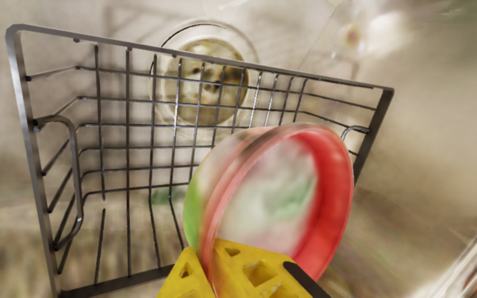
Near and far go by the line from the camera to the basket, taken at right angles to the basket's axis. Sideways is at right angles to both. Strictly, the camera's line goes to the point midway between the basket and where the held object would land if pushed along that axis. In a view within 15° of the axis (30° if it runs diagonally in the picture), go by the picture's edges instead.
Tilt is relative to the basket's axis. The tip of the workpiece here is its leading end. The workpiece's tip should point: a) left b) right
b
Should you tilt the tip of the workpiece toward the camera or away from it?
toward
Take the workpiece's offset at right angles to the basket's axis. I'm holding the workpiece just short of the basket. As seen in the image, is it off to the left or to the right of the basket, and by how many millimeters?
To the left, 10.5 mm
